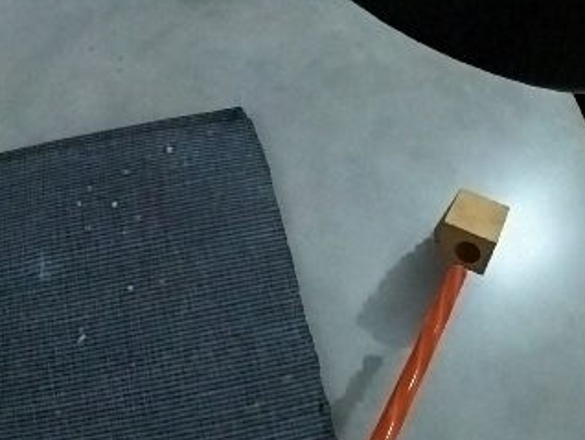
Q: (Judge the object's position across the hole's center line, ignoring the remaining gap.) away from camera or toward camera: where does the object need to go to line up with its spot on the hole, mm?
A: toward camera, 2 mm
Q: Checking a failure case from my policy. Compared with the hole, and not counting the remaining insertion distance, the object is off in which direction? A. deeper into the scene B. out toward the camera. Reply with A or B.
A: A
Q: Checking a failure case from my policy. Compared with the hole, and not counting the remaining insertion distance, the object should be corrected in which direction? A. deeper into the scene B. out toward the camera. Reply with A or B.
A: B
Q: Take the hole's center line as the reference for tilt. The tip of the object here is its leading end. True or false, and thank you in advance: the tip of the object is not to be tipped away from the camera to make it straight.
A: True
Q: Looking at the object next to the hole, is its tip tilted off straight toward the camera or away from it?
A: Its tip is tilted off away from the camera.
